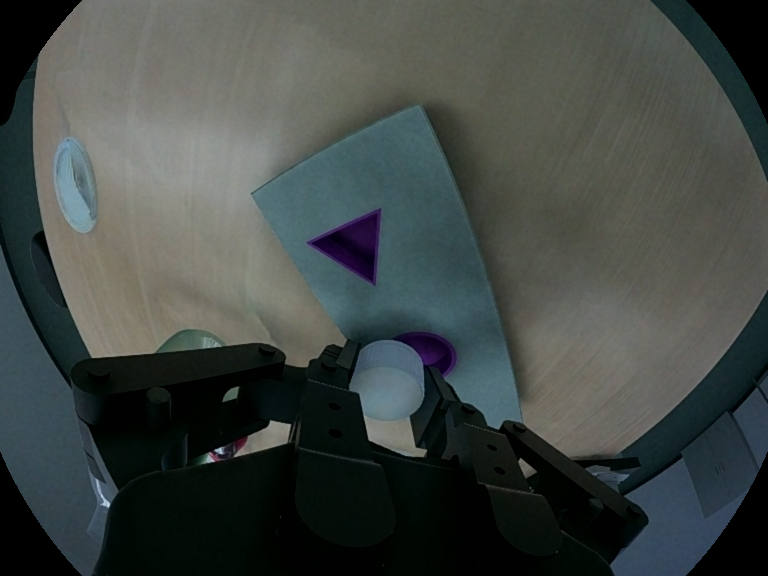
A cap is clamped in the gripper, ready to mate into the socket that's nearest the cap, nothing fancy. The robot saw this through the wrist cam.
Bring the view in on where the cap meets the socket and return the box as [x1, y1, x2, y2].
[290, 240, 500, 450]
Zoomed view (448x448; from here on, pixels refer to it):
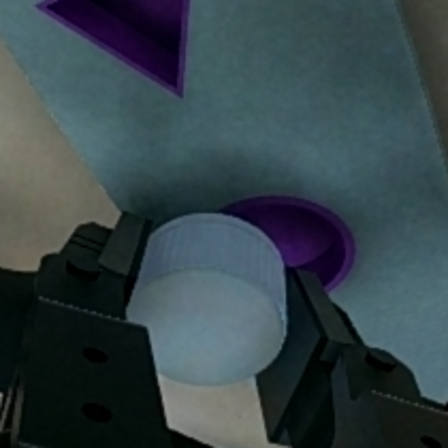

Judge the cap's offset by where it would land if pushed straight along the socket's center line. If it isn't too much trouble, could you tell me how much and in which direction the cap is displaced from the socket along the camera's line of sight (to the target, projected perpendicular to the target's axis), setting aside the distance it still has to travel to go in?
4.4 mm toward the camera

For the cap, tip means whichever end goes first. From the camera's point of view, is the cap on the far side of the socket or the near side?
The near side

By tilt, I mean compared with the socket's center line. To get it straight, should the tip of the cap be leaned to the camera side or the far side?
Lean it 14° to the camera side.

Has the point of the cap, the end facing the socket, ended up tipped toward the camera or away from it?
Away from it

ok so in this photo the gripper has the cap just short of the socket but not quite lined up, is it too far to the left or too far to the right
too far to the left

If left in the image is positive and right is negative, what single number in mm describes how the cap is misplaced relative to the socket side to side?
+13.2 mm

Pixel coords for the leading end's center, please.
[209, 276]

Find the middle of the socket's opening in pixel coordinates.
[273, 257]

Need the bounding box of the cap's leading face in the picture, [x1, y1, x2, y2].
[136, 212, 284, 333]

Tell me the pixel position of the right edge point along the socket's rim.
[345, 258]

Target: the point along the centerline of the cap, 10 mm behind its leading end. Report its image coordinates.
[206, 306]

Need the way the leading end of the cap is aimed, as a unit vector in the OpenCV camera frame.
[0.08, -0.32, 0.94]

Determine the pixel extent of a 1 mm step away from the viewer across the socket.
3.1

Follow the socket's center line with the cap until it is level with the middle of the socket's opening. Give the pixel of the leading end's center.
[213, 240]
